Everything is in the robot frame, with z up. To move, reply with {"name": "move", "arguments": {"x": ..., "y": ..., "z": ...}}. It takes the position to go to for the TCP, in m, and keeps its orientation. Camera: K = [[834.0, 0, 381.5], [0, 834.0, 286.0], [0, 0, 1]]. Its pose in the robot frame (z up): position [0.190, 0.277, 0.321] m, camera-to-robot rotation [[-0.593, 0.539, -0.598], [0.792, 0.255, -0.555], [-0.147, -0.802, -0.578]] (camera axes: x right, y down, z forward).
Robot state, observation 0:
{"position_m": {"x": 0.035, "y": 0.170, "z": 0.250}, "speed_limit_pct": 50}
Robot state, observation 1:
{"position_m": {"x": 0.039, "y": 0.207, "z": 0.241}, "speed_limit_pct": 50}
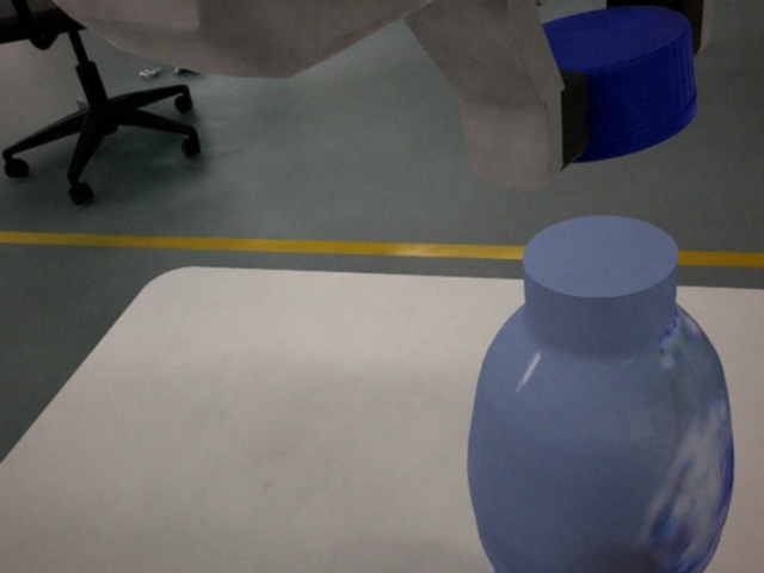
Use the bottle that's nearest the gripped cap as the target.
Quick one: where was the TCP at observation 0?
{"x": 0.035, "y": 0.170, "z": 0.250}
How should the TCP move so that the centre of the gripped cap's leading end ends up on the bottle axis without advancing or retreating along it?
{"name": "move", "arguments": {"x": 0.041, "y": 0.209, "z": 0.241}}
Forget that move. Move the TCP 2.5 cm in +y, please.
{"name": "move", "arguments": {"x": 0.039, "y": 0.232, "z": 0.241}}
